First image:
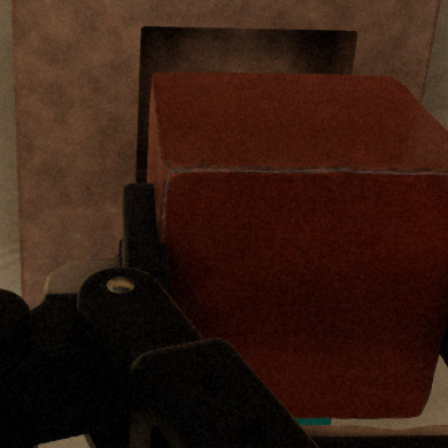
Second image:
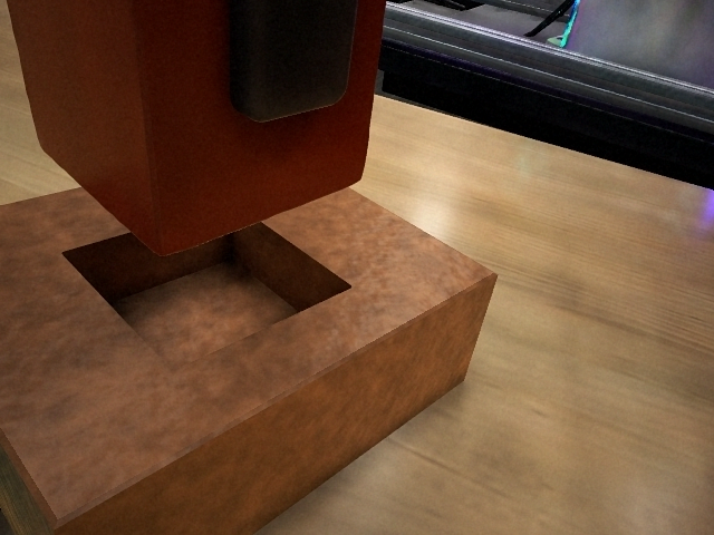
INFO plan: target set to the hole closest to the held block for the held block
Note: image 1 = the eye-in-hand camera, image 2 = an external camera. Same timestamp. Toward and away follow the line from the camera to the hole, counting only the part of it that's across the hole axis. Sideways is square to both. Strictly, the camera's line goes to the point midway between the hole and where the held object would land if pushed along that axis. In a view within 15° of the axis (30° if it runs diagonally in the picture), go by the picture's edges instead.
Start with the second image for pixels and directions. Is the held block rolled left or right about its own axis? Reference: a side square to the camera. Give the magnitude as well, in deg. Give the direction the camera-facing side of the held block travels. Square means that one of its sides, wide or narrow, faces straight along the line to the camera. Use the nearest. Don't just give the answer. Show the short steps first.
Across its leading end, its midline runs from (92, 200) to (291, 139)
Square to the camera, that would run from (80, 167) to (315, 165)
So it's rolled about 32° right
Answer: Right, 32°

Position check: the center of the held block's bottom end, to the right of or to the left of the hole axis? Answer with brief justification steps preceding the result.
Leading end at (203, 166), hole at (209, 270)
Gap along the axis ≈ 29.4 mm
Pushed straight in, it lands at (203, 275)
Its miss has a component of 5.4 px left
Scale that way ≈ 4.16 px/mm
Offset = 5.4 / 4.16 = 1.3 mm
Answer: Left

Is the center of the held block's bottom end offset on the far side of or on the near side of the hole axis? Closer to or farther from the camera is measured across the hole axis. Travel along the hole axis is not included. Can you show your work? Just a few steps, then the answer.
The second image: leading end at (203, 166), hole at (209, 270)
The first image: leading end at (260, 182), hole at (240, 132)
Let g be the gap along the axis, d the offset away from the second image's camera, and s the offset to the right in the second image
s ≈ -1.3 mm
In the second image it looks 22.7 mm out along the axis: 0.82 g + 0.57 d = 22.7
In the first image it looks 12.0 mm out along the axis: 0.32 g - 0.8 d - 0.5 s = 12.0
Solving: g = 29.4 mm, d = -2.4 mm
Answer: Near side

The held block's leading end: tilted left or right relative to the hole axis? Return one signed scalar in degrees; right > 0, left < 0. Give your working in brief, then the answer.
Leading end at (203, 166)
30 mm back along its center line: (196, 25)
If it were straight, that would be at (202, 23)
The difference has a component of 6.6 px left
At about 5.44 px/mm, that's 6.6 / 5.44 = 1.2 mm
Its rear end leans asin(1.2 / 30) = 2° that way, so its leading end points right
Answer: +2

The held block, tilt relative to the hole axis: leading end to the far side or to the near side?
Far side

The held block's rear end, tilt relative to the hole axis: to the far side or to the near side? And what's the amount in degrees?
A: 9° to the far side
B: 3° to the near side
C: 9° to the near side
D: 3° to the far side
B
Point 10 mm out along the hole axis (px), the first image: (245, 144)
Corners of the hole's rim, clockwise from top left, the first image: (140, 25), (358, 30), (330, 227), (134, 223)
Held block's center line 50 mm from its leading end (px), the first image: (307, 306)
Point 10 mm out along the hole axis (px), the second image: (209, 235)
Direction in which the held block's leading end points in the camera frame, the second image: [-0.11, 0.79, 0.60]
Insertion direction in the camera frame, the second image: [-0.14, 0.82, 0.55]
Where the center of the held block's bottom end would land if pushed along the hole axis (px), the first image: (244, 141)
